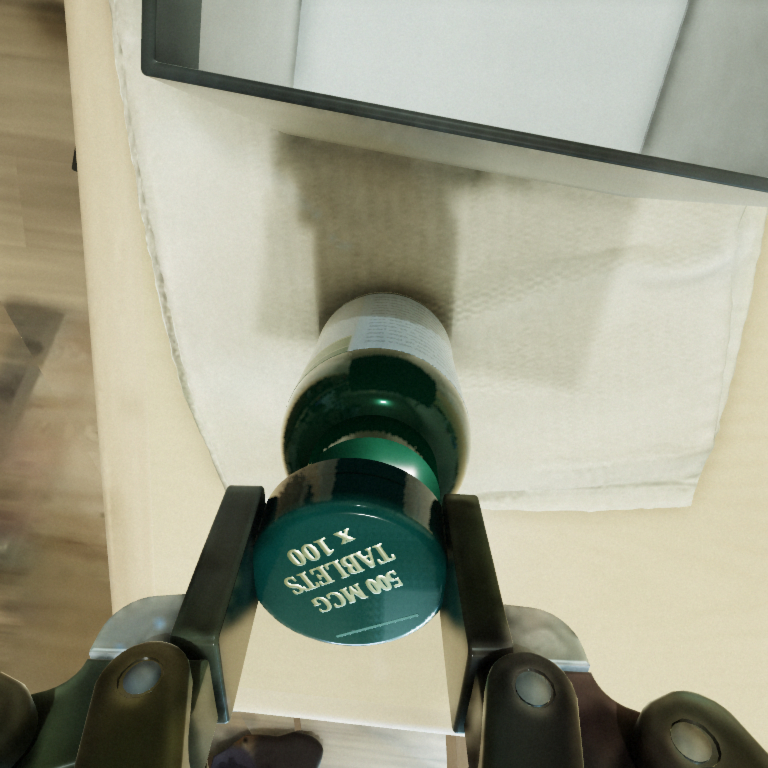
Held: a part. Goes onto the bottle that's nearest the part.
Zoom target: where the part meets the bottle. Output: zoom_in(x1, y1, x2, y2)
zoom_in(250, 370, 540, 660)
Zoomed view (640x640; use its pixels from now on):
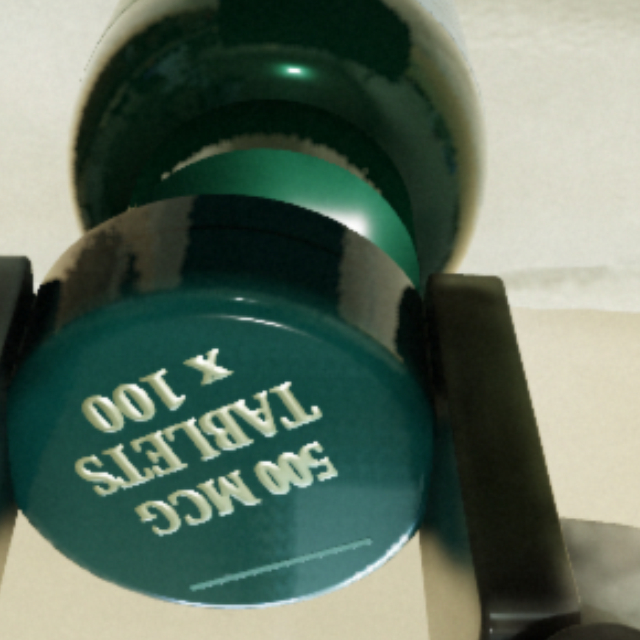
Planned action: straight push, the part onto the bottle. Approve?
Not yet. Tilt the part's rear end 7° closer to the camera, pivoting on its leading end. Shift the part 2.6 mm right and 6.3 mm closer to the camera. Then guide it straight on.
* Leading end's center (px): (231, 356)
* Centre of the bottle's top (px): (265, 287)
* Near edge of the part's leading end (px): (249, 191)
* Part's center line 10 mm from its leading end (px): (222, 435)
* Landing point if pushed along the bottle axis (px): (233, 337)
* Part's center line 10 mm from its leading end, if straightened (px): (222, 424)
